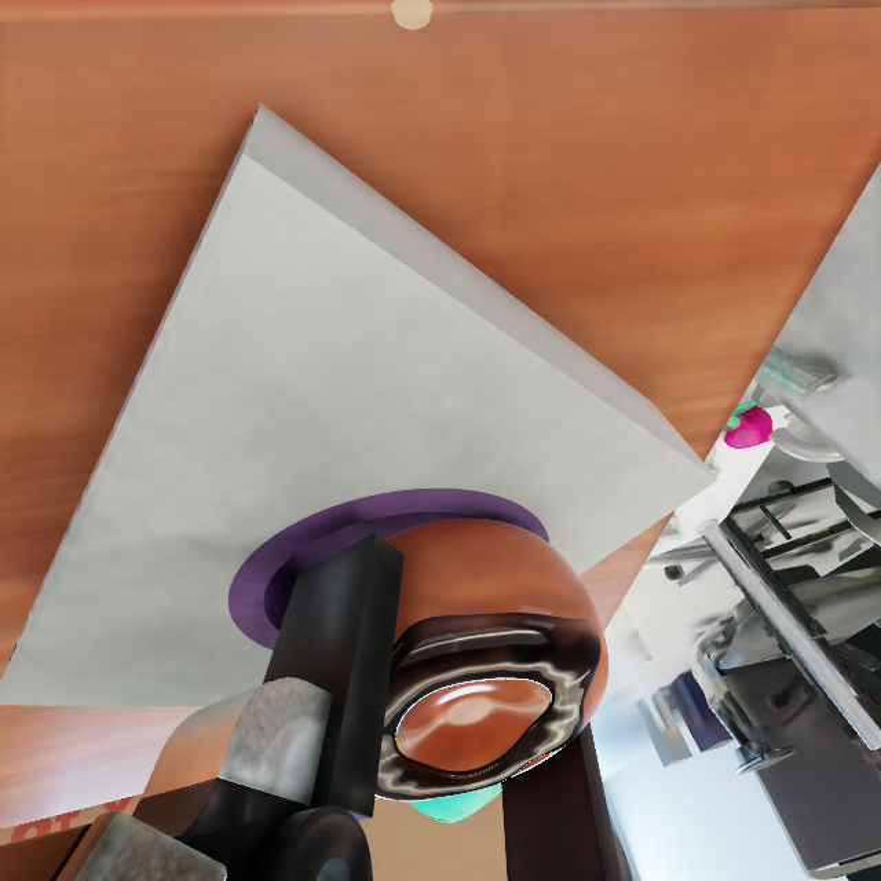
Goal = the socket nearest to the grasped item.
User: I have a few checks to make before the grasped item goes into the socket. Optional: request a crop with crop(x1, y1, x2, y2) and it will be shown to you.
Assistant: crop(190, 341, 730, 881)
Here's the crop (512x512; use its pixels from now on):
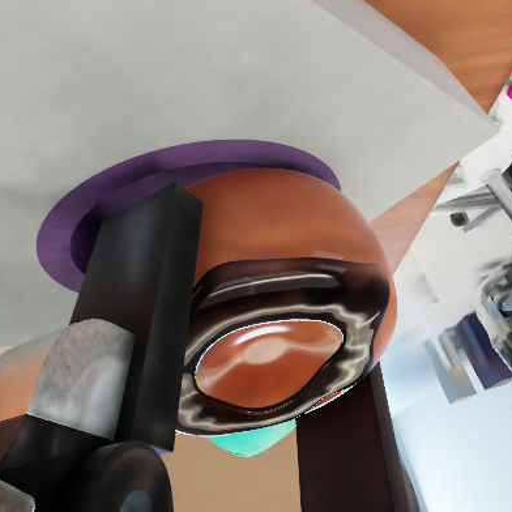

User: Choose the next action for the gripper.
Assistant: Tilt the grasped item's back end 15° further from the camera, pivoting on its leading end. Move the grasped item 10 mm to the left and 1 mm further from the camera. Then guide it straight in.

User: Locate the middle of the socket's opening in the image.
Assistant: (199, 237)

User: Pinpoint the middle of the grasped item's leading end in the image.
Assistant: (243, 258)

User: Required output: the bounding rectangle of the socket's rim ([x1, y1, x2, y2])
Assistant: [70, 162, 315, 292]

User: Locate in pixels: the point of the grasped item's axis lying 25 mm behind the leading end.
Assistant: (267, 363)

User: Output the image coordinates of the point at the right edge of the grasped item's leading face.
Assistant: (357, 232)

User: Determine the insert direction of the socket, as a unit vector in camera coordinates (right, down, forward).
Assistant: [-0.21, -0.69, 0.70]

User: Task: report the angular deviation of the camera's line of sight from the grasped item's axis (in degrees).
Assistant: 51°

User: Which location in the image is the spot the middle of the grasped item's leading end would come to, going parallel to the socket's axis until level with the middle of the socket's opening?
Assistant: (236, 227)

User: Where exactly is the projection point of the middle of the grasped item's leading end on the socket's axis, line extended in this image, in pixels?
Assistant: (204, 269)
